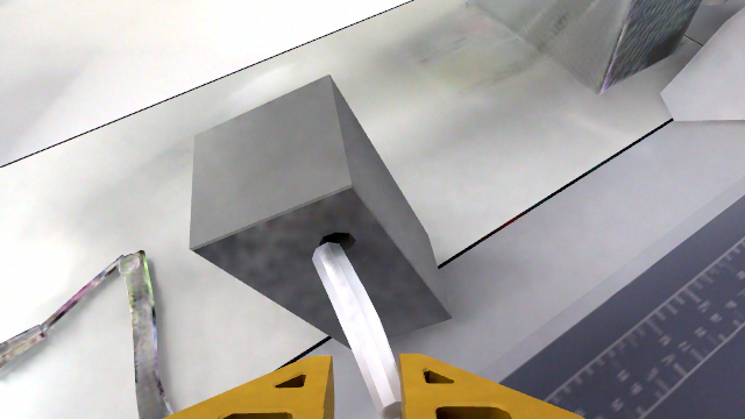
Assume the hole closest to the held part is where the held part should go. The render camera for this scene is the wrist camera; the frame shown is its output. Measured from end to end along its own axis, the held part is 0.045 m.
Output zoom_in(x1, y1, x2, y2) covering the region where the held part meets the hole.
zoom_in(170, 170, 390, 390)
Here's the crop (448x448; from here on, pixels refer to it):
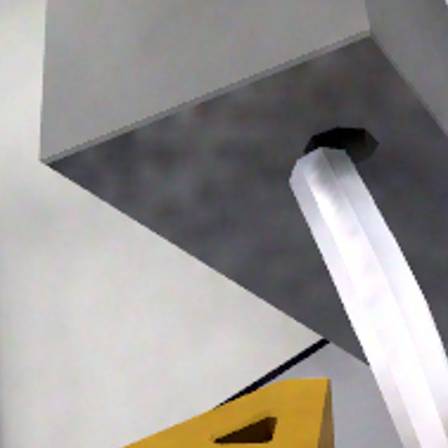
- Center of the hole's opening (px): (341, 147)
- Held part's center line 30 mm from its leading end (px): (408, 354)
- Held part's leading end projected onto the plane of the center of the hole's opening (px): (319, 151)
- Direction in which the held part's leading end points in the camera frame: [-0.36, -0.52, 0.78]
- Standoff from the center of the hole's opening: 3 mm
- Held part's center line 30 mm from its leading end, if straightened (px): (358, 418)
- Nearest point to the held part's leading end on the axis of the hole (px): (345, 170)
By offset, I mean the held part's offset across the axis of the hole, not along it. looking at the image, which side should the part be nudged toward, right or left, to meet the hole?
right
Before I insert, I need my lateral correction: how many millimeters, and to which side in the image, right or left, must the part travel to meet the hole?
3 mm, right
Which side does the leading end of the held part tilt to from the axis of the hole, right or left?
Left
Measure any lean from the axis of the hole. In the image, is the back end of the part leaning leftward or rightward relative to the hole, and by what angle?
Rightward, 11.4°
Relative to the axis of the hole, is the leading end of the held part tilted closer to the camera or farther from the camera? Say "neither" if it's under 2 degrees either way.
Farther
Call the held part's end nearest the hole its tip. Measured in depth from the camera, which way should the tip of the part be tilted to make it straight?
Toward the camera
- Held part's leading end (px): (322, 174)
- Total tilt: 22.7 degrees
